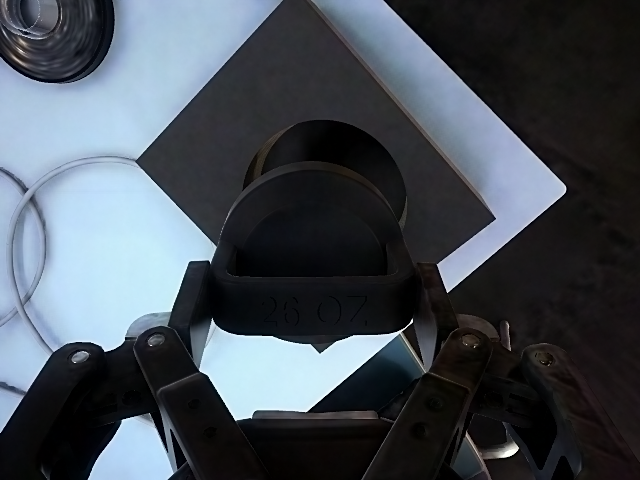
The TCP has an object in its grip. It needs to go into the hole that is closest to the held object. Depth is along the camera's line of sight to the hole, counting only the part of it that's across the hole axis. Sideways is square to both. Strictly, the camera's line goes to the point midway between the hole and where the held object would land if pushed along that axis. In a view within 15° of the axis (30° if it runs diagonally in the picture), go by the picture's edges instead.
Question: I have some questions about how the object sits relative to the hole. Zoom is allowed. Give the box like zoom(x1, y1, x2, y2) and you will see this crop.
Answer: zoom(160, 50, 530, 420)
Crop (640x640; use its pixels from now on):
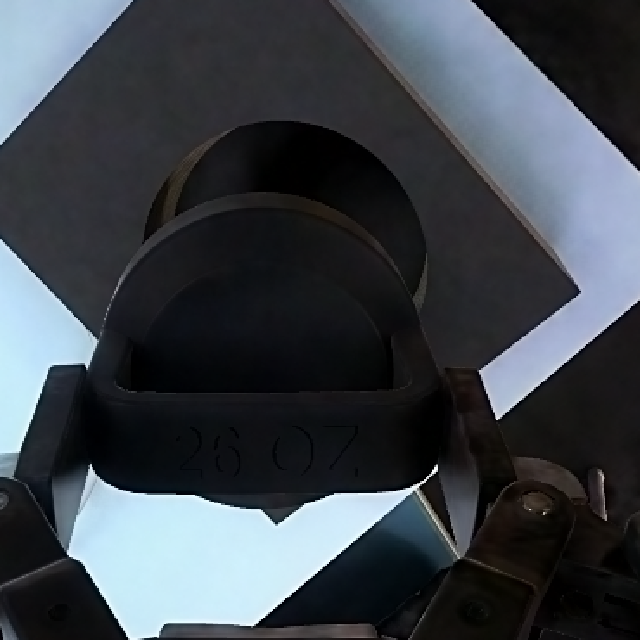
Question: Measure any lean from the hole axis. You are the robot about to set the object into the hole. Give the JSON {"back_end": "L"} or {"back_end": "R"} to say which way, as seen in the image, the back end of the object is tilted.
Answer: {"back_end": "R"}
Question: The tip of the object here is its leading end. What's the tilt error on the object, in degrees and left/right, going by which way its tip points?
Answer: 10° left
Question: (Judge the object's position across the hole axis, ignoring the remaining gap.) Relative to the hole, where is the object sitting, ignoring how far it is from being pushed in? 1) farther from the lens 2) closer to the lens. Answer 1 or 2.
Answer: 1
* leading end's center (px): [262, 343]
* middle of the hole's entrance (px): [281, 268]
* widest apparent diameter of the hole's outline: 289 px
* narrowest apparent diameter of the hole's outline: 276 px
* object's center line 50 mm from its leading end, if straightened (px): [219, 423]
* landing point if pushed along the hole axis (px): [280, 309]
